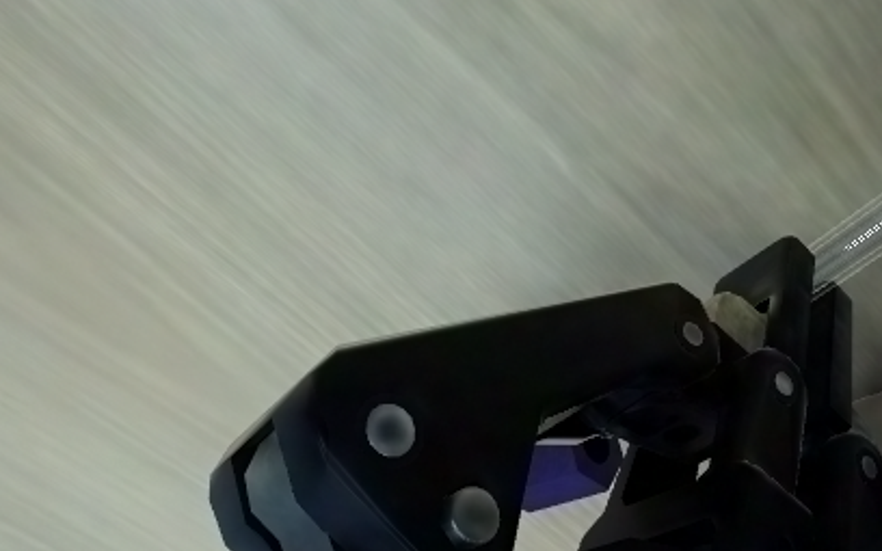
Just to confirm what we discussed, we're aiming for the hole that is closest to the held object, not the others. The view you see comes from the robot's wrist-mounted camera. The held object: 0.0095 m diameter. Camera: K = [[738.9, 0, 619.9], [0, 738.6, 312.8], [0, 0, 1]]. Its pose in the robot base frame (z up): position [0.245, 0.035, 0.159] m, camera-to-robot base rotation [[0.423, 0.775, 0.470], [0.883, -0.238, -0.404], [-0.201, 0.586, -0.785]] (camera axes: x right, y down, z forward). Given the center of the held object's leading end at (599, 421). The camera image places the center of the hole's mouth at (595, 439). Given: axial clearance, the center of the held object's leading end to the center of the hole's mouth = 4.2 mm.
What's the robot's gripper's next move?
Tilt the held object's back end 14° toward the bottom of the picture and 4° away from the viewer, pivoting on its leading end. Shift the held object 0.0039 m toward the bottom of the picture and 0.0025 m away from the viewer. Then guide it straight in.
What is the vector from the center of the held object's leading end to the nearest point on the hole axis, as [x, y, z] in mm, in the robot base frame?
[4.6, 0.6, 0.4]
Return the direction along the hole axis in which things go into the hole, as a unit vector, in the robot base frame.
[0.13, -0.99, 0.00]
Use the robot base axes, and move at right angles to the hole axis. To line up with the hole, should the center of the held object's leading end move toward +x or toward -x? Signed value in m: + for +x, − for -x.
0.0046
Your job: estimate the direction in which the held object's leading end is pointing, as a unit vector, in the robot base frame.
[0.35, -0.93, 0.09]
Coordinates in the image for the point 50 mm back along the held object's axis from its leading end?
(763, 306)
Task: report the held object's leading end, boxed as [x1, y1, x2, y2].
[584, 403, 613, 439]
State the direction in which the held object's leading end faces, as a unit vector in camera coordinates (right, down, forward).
[-0.69, 0.54, 0.47]
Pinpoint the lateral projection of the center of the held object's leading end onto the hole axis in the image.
(609, 435)
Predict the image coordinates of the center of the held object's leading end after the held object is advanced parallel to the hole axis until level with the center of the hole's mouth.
(585, 426)
